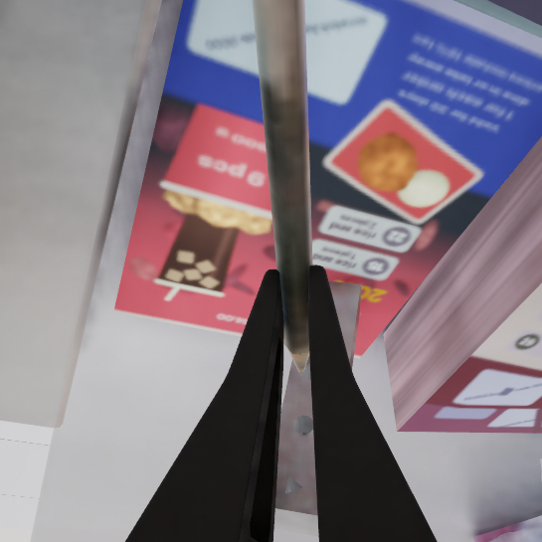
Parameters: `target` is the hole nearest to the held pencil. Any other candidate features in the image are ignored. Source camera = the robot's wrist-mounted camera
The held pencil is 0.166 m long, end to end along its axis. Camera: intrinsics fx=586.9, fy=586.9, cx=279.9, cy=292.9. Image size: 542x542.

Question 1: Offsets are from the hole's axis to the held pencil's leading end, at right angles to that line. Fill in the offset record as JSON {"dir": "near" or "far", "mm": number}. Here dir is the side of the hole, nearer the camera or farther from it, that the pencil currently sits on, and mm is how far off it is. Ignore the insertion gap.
{"dir": "far", "mm": 5.5}

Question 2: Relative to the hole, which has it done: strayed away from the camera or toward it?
away

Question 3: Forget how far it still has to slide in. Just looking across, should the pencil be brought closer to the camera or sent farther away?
closer

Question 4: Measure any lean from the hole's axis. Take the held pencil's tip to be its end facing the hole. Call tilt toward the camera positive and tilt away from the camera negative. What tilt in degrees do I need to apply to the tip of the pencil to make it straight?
-4°
